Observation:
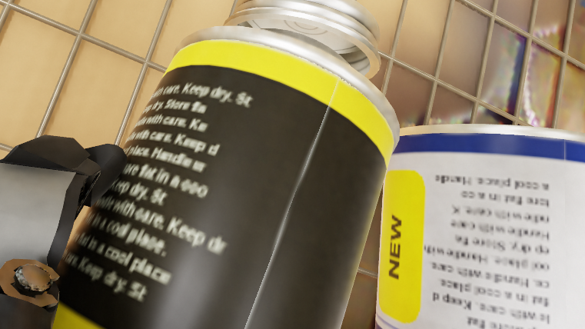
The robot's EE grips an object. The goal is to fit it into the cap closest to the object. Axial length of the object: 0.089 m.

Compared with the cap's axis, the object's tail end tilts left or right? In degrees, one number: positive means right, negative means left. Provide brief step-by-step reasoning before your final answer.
Leading end at (293,72)
50 mm back along its center line: (228,226)
If it were straight, that would be at (249,236)
The difference has a component of 22.4 px left
At about 3.71 px/mm, that's 22.4 / 3.71 = 6.0 mm
Its tail end leans asin(6.0 / 50) = 7° that way, so its leading end points right
=> -7
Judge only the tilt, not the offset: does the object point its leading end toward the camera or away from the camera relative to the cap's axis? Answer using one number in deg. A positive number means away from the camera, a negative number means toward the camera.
11
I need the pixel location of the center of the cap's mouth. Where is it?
(297,54)
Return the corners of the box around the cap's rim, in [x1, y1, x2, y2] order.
[229, 18, 370, 82]
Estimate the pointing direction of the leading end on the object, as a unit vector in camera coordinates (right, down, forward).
[0.39, -0.84, 0.39]
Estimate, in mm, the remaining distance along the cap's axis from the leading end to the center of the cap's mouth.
5.9 mm
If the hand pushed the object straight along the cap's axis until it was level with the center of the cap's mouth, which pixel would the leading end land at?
(298,55)
